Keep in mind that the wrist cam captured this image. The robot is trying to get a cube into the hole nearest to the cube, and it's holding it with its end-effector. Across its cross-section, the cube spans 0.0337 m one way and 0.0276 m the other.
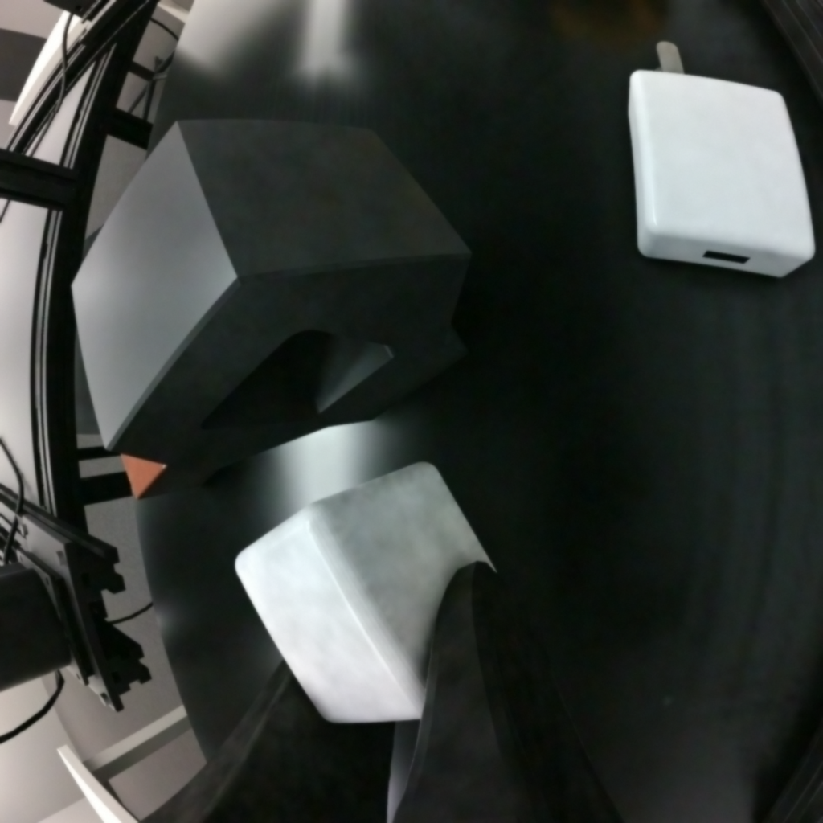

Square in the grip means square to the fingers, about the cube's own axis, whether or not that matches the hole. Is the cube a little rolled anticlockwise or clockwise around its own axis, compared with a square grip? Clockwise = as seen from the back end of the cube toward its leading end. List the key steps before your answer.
Across its leading end, its midline runs from (260, 534) to (384, 484)
Square in the fingers, that would run from (268, 529) to (377, 489)
So it's rolled about 8° anticlockwise
Answer: anticlockwise
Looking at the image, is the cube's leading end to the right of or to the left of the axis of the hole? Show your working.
Leading end at (332, 506), hole at (306, 385)
Gap along the axis ≈ 22.2 mm
Pushed straight in, it lands at (278, 399)
Its miss has a component of 31.6 px to the left
Scale that way ≈ 5.29 px/mm
Offset = 31.6 / 5.29 = 6.0 mm
Answer: left
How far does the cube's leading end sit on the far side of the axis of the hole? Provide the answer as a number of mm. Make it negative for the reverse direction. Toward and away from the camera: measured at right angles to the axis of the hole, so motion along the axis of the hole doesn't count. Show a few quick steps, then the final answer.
Leading end at (332, 506), hole at (306, 385)
Gap along the axis ≈ 22.2 mm
Pushed straight in, it lands at (278, 399)
Its miss has a component of 0.4 px nearer to the camera
Scale that way ≈ 1.84 px/mm
Offset = 0.4 / 1.84 = 0.2 mm
Answer: -0.2
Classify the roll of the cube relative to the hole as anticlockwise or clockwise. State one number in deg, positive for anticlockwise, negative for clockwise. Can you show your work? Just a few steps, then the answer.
Across its leading end, its midline runs from (260, 534) to (384, 484)
Matched to the hole, that would run from (269, 528) to (376, 489)
So it's rolled about 9° anticlockwise
Answer: 9
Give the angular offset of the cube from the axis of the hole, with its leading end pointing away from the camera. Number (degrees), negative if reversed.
2
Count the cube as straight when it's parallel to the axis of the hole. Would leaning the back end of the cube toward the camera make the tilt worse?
Yes
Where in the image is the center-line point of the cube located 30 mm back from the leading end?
(415, 650)
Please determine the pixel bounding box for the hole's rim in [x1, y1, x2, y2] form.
[193, 326, 404, 431]
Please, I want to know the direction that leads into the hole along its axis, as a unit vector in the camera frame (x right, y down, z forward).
[-0.49, -0.85, 0.18]
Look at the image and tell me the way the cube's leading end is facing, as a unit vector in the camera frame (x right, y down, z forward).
[-0.49, -0.85, 0.20]
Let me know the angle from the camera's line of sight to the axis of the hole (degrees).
70°
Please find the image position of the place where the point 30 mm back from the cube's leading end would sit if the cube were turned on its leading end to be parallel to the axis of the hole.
(416, 649)
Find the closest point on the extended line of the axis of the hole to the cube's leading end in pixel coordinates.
(361, 490)
